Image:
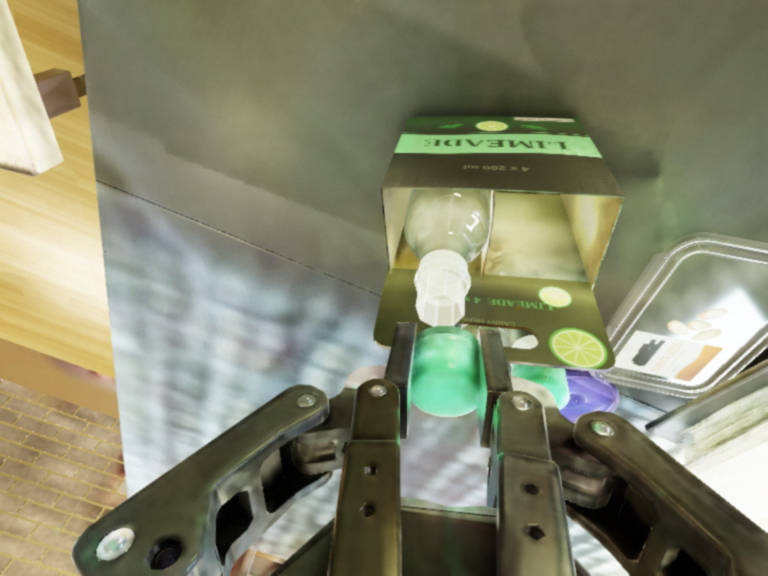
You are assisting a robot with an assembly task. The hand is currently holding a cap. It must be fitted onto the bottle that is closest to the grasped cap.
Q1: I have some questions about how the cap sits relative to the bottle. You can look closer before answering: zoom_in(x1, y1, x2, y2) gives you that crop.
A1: zoom_in(370, 220, 580, 430)
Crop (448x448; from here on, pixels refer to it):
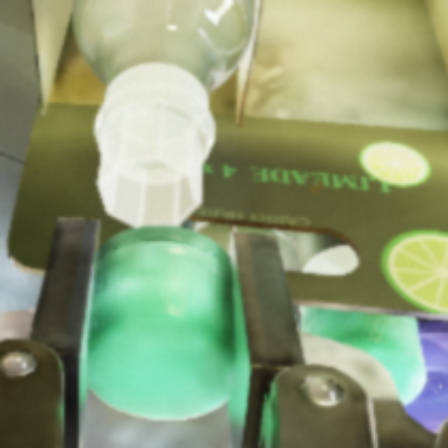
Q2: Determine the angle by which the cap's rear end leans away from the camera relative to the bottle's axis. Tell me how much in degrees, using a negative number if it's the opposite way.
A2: -1
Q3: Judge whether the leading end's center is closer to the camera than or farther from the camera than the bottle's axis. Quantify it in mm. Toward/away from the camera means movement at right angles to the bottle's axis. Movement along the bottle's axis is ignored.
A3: Closer, 6 mm
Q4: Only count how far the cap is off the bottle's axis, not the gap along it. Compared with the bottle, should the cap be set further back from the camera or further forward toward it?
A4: Further back
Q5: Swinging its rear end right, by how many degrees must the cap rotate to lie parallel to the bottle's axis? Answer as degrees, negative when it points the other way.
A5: -1
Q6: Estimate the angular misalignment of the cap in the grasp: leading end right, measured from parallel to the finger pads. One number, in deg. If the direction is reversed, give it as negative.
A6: 1
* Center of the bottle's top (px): [149, 194]
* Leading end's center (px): [162, 277]
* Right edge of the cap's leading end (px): [237, 283]
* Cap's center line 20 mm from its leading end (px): [158, 371]
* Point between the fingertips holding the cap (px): [161, 272]
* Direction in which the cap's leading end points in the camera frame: [0.15, -0.62, 0.77]
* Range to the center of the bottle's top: 17.9 cm
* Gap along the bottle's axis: 27 mm
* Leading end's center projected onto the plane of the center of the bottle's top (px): [168, 174]
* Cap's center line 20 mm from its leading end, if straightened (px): [157, 373]
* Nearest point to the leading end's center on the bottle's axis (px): [141, 296]
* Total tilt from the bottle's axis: 1°
